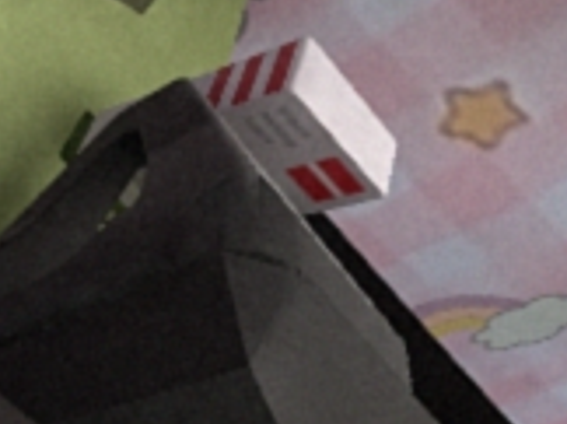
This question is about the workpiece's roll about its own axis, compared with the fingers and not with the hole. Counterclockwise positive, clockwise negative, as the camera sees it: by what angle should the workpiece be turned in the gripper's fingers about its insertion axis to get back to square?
-5°

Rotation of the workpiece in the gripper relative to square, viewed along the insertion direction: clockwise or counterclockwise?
Counterclockwise

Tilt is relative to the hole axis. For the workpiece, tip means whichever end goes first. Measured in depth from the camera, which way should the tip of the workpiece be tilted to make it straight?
Toward the camera

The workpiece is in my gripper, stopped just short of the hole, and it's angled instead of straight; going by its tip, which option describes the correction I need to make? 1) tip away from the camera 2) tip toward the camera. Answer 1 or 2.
2

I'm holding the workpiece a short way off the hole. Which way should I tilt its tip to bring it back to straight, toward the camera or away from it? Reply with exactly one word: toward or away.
toward

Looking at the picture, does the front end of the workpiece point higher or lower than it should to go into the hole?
higher

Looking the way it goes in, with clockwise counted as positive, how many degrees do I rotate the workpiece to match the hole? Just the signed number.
+5

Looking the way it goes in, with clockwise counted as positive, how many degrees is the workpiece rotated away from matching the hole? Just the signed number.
-5
